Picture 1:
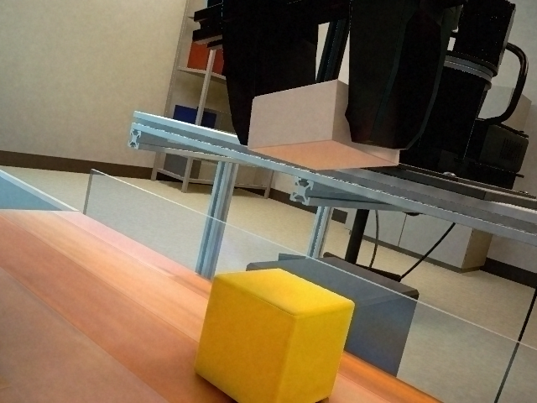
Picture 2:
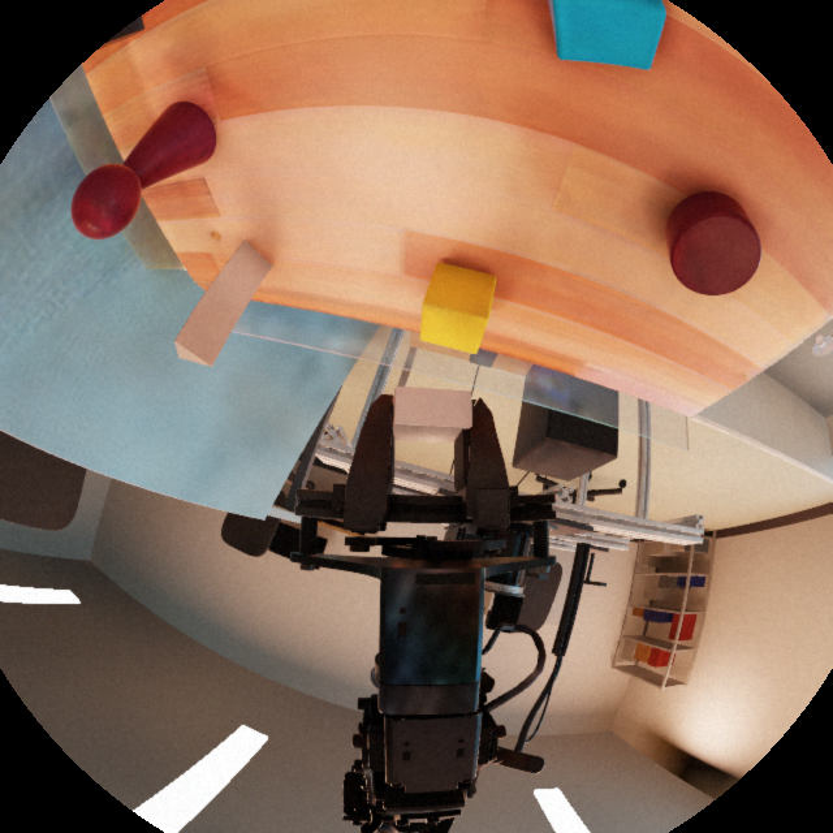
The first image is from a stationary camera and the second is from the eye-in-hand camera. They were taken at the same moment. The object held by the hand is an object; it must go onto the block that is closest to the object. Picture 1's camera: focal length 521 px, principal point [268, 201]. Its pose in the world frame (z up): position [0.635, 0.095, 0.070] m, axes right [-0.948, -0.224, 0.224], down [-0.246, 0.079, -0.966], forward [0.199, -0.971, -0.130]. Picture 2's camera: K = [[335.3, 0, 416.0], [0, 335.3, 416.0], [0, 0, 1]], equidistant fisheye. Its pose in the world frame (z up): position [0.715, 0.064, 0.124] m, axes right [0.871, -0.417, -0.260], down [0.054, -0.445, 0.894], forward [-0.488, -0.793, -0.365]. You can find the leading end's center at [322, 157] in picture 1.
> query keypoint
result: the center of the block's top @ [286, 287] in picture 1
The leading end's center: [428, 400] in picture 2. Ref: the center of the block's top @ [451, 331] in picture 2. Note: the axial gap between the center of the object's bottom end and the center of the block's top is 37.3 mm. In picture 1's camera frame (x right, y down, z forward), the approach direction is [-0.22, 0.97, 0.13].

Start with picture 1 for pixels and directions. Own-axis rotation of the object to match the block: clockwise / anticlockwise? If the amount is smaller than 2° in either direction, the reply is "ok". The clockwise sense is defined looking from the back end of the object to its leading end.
anticlockwise
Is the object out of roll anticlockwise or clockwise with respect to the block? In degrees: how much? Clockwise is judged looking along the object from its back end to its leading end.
clockwise, 6°
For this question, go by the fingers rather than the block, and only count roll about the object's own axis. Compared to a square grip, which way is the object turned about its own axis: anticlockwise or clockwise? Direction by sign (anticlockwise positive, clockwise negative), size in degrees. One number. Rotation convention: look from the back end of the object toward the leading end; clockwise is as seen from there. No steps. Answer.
-6
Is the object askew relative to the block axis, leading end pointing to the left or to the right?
right
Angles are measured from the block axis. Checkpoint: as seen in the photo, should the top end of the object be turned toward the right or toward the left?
right
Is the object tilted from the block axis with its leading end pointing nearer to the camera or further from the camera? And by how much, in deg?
nearer, 13°
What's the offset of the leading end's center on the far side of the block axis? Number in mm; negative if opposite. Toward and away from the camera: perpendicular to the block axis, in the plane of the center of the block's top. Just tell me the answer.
-1.1
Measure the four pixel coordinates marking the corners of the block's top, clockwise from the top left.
[211, 272], [279, 266], [358, 302], [295, 315]
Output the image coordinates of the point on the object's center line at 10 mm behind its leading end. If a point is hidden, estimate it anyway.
[326, 121]
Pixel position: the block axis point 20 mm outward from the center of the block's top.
[302, 218]
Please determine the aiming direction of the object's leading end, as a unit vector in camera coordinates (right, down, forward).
[-0.11, 0.99, -0.11]
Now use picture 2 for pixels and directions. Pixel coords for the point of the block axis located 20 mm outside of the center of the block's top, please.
[441, 366]
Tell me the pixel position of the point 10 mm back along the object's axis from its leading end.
[427, 423]
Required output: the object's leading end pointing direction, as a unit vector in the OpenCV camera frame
[0.02, -0.96, 0.27]
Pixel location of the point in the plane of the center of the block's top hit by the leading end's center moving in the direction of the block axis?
[447, 330]
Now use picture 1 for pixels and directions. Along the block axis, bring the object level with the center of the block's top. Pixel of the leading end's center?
[290, 289]
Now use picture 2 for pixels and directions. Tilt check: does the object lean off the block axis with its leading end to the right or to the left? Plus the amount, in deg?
left, 14°
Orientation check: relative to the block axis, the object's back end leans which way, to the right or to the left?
right
